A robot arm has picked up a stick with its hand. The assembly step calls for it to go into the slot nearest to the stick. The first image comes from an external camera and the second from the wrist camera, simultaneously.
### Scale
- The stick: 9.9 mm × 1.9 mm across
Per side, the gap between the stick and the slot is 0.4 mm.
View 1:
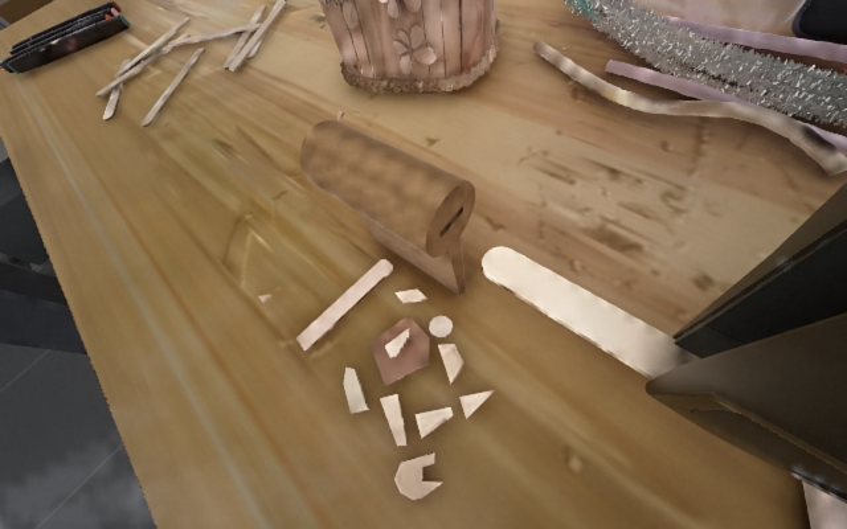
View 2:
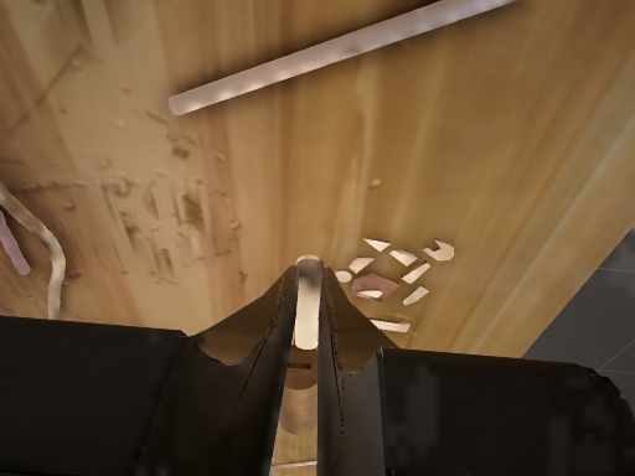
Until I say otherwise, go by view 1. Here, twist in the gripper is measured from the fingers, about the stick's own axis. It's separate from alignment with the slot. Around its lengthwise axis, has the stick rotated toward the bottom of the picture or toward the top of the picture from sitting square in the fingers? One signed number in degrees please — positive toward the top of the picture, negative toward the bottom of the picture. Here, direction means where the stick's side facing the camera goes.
-1
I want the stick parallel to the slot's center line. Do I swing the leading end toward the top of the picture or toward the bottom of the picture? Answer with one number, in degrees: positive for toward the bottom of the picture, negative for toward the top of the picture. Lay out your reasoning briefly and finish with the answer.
Leading end at [485, 255]
30 mm back along its center line: [598, 322]
If it were straight, that would be at [599, 320]
The difference has a component of 1.7 px toward the bottom of the picture
At about 4.54 px/mm, that's 1.7 / 4.54 = 0.4 mm
Its rear end leans asin(0.4 / 30) = 1° that way, so its leading end points toward the top of the picture
Answer: 1
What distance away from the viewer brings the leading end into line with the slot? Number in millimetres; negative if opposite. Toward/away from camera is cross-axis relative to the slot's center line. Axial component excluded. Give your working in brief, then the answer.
View 1: leading end at [485, 255], slot at [451, 221]
View 2: leading end at [306, 347], slot at [299, 365]
Let g be the gap along the axis, d the offset away from view 1's camera, and s the offset downward in view 1
s ≈ 3.4 mm
In view 1 it looks 12.0 mm out along the axis: 0.92 g + 0.4 d - 0.01 s = 12.0
In view 2 it looks 7.7 mm out along the axis: 0.46 g + 0.83 d + 0.3 s = 7.7
Solving: g = 12.6 mm, d = 1.1 mm
Answer: -1.1
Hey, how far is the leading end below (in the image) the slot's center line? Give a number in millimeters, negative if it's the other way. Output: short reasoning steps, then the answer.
Leading end at [485, 255], slot at [451, 221]
Gap along the axis ≈ 12.8 mm
Pushed straight in, it lands at [446, 233]
Its miss has a component of 12.4 px toward the bottom of the picture
Scale that way ≈ 3.6 px/mm
Offset = 12.4 / 3.6 = 3.4 mm
Answer: 3.4
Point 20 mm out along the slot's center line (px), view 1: [515, 257]
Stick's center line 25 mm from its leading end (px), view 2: [307, 315]
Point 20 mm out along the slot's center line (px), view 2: [299, 343]
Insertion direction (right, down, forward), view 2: [-0.04, 0.70, 0.71]
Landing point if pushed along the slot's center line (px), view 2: [305, 361]
